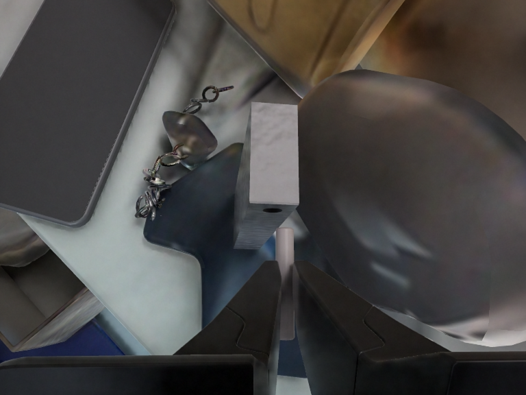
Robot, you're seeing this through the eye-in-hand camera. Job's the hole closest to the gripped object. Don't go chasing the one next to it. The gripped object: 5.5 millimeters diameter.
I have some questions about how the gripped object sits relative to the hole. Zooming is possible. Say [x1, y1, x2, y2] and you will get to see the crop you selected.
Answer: [190, 190, 350, 350]
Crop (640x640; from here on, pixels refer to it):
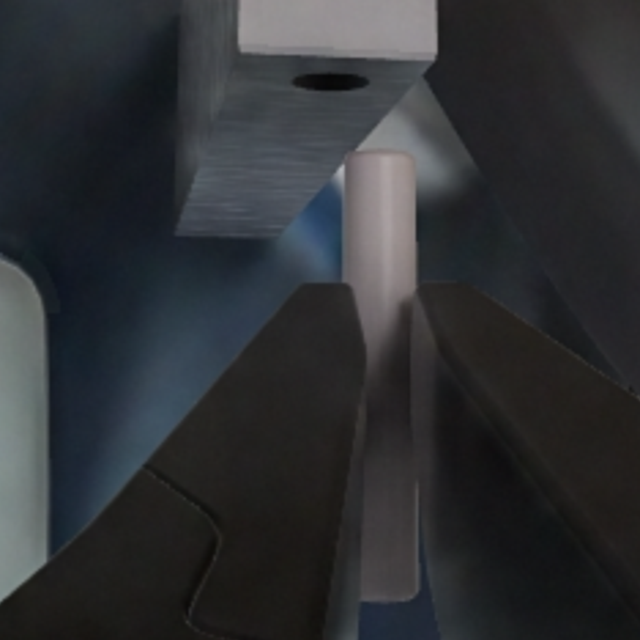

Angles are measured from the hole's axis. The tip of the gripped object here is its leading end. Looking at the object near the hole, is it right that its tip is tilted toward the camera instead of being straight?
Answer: Yes

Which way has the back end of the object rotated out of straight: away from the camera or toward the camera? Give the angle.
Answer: Away from the camera, 4°

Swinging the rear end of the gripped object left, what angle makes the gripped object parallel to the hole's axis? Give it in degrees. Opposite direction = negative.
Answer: 0

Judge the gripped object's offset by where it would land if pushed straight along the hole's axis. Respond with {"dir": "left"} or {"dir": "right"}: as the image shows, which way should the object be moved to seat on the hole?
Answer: {"dir": "left"}

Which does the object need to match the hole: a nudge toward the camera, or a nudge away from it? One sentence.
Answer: It needs a nudge toward the camera.

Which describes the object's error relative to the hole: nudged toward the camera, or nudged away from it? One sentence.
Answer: It's nudged away from the camera.
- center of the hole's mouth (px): (330, 82)
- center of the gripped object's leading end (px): (379, 152)
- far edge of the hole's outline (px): (331, 91)
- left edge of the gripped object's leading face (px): (343, 152)
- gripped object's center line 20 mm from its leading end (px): (380, 417)
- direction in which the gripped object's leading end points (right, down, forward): [0.01, -0.98, 0.19]
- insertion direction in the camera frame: [0.01, -0.96, 0.27]
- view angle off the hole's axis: 77°
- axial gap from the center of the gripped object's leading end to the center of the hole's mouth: 5.1 mm
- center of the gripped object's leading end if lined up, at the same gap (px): (330, 146)
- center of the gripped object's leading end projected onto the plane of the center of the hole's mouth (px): (378, 88)
